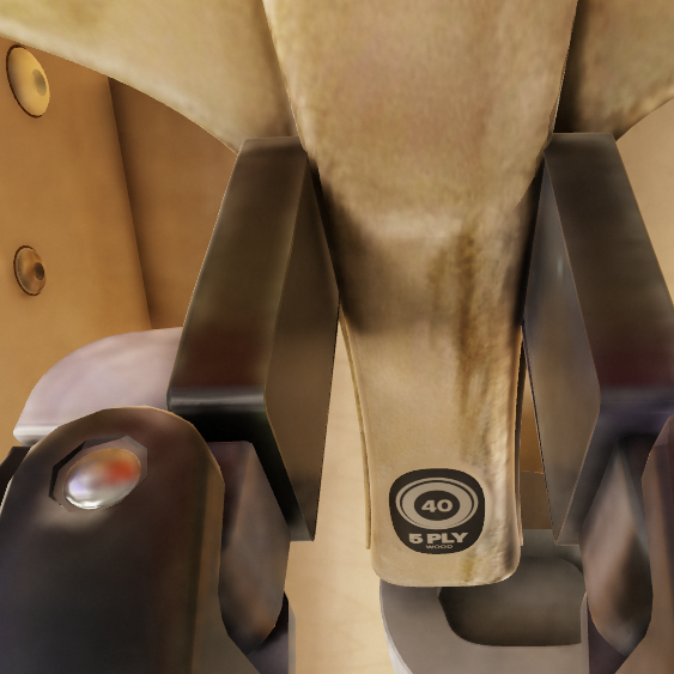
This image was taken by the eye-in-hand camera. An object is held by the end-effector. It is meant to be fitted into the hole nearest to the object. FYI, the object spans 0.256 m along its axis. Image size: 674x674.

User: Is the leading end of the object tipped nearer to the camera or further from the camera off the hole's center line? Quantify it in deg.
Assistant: 0.8° nearer
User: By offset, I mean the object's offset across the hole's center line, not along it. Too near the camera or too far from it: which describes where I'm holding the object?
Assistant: Too far from it.
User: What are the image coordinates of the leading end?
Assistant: (443, 538)
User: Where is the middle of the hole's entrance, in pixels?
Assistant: (522, 584)
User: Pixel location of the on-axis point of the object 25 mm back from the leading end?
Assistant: (443, 469)
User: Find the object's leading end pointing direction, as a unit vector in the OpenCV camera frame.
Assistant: [0.02, 0.60, 0.80]
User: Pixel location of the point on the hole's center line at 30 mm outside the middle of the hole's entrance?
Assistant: (539, 511)
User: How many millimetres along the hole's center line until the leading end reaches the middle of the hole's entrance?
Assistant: 9.0 mm
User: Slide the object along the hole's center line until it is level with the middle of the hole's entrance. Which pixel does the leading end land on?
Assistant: (443, 558)
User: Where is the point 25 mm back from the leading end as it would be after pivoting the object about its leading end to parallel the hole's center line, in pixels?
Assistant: (444, 470)
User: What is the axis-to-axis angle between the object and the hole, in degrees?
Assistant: 0.8
